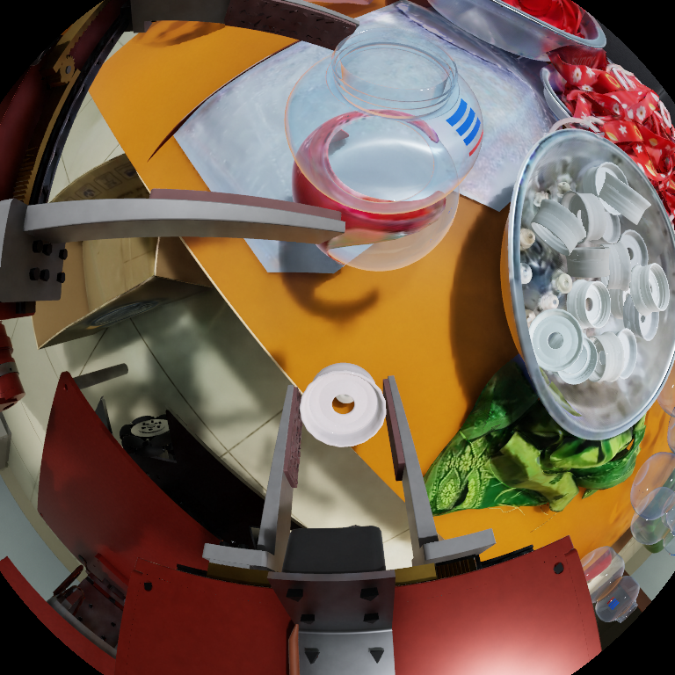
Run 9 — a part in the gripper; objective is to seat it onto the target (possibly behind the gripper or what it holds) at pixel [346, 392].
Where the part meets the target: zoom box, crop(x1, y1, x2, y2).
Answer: crop(290, 330, 390, 430)
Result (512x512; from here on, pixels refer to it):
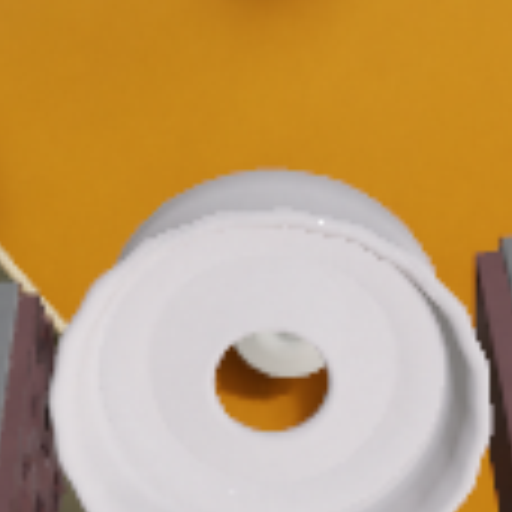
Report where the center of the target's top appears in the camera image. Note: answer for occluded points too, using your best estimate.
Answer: (287, 322)
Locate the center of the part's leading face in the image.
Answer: (272, 332)
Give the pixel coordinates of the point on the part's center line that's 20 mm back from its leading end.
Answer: (270, 406)
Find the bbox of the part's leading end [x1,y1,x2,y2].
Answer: [100, 168, 443, 481]
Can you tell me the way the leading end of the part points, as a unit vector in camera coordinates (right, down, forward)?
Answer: [0.03, -0.21, 0.98]
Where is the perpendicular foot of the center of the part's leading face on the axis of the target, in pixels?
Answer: (282, 388)
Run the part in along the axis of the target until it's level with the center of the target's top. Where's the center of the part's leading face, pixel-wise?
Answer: (278, 273)
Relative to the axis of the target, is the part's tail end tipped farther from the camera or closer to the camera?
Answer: Farther
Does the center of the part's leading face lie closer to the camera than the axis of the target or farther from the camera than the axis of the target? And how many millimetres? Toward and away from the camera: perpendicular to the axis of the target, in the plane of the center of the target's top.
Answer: Closer, 7 mm
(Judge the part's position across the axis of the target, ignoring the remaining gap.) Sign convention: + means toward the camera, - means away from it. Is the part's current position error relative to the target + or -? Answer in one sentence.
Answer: The error is +.
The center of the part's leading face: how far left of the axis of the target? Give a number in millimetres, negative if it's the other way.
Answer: 2
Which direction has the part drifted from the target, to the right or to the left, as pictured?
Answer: It has drifted to the left.
